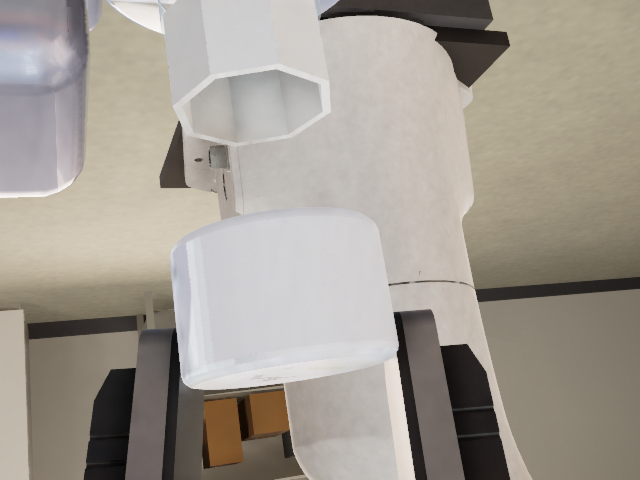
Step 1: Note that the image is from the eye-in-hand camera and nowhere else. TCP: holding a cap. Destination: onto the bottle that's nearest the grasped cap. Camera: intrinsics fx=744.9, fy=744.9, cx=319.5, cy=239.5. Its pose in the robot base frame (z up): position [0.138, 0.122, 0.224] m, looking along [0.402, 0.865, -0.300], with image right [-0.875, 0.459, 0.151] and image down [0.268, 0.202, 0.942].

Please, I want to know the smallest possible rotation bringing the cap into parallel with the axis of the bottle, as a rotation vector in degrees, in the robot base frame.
[2, -1, 0]
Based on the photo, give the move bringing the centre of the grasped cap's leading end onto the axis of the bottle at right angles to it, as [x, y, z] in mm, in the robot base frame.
[0.0, 0.2, 0.0]
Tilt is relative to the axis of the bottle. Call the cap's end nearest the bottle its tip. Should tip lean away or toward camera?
away
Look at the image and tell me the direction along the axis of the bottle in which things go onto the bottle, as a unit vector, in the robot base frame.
[0.00, 0.00, -1.00]
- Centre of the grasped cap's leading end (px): [274, 238]
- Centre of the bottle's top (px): [256, 109]
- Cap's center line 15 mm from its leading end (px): [287, 331]
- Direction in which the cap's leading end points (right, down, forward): [-0.15, -0.95, 0.26]
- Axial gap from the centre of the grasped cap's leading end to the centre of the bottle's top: 23.1 mm
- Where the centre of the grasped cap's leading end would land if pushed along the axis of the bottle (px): [255, 109]
